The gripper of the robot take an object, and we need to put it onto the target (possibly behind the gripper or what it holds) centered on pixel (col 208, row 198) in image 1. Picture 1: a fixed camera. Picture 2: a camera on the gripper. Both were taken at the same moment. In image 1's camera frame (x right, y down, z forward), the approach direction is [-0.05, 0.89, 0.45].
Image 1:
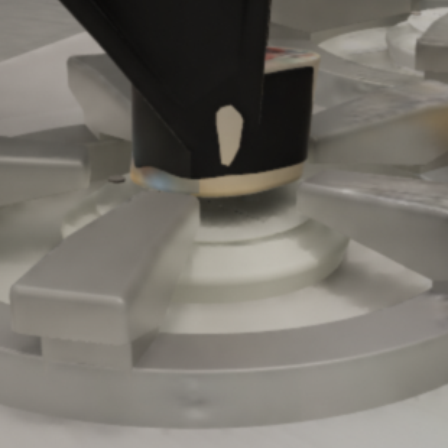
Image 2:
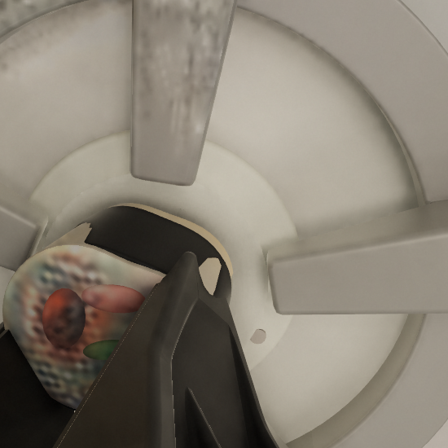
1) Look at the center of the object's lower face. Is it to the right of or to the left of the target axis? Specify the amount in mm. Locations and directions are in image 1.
right, 2 mm
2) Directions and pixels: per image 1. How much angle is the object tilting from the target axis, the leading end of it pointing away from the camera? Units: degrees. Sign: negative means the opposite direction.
-7
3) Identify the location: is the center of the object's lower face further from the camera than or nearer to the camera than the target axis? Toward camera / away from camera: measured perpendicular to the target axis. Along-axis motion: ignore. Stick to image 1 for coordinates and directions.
nearer
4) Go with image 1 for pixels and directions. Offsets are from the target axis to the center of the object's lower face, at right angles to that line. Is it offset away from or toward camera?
Toward
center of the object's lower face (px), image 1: (217, 180)
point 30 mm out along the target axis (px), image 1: (206, 42)
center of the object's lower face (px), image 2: (149, 282)
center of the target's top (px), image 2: (152, 283)
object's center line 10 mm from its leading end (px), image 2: (136, 311)
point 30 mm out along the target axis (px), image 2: (125, 364)
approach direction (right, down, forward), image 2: [0.11, -0.40, 0.91]
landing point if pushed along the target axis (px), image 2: (152, 273)
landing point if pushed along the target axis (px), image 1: (217, 200)
